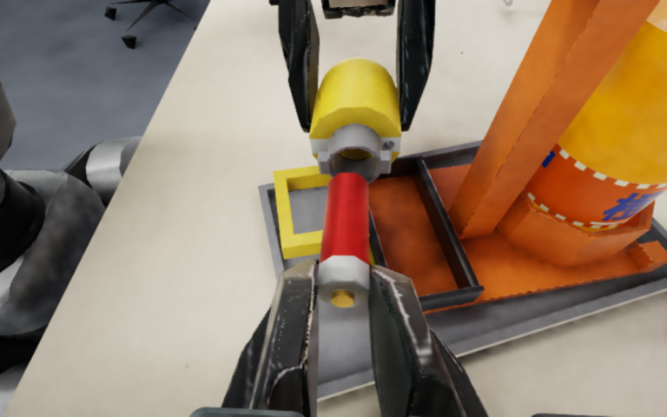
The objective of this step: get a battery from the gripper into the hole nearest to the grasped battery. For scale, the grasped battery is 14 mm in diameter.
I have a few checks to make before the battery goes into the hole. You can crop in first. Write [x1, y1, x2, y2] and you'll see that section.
[240, 120, 450, 330]
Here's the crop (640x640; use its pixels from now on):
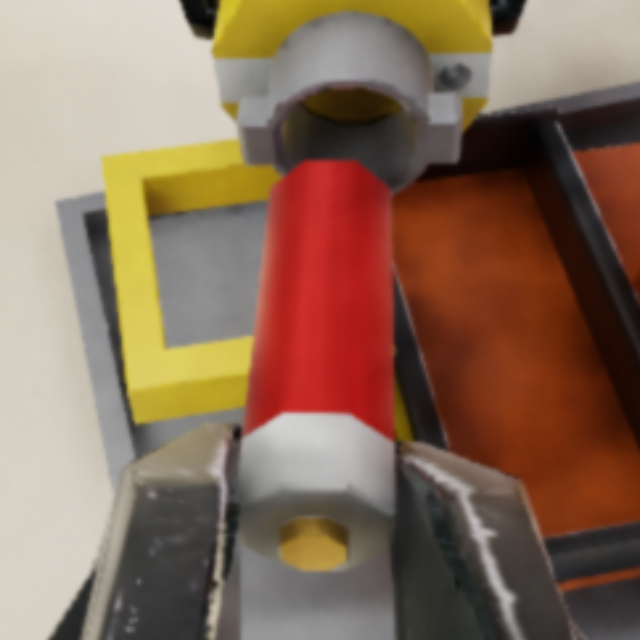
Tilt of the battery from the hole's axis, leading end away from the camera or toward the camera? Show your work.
If it were straight, the battery would be seen about 46° from end-on
It's seen about 42° from end-on
Its rear end leans 46 - 42 = 4° toward the camera, so its leading end points away from the camera
Answer: Away
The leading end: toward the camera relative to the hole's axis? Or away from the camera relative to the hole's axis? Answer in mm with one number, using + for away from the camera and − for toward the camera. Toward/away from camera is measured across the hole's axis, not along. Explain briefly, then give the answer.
Leading end at (331, 202), hole at (349, 144)
Gap along the axis ≈ 4.6 mm
Pushed straight in, it lands at (332, 174)
Its miss has a component of 30.5 px away from the camera
Scale that way ≈ 6.1 px/mm
Offset = 30.5 / 6.1 = 5.0 mm
Answer: 5.0
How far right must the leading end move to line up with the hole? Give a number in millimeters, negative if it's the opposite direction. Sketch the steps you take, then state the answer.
Leading end at (331, 202), hole at (349, 144)
Gap along the axis ≈ 4.6 mm
Pushed straight in, it lands at (332, 174)
Its miss has a component of 15.0 px left
Scale that way ≈ 8.45 px/mm
Offset = 15.0 / 8.45 = 1.8 mm
Answer: 1.8
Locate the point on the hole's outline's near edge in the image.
(352, 88)
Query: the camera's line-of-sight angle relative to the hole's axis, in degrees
43
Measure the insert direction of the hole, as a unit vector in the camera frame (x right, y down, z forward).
[0.07, -0.77, 0.64]
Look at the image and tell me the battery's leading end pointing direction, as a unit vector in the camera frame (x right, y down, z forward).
[0.06, -0.71, 0.70]
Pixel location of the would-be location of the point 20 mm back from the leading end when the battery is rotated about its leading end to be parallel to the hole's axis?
(323, 340)
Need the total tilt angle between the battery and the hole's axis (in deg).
5
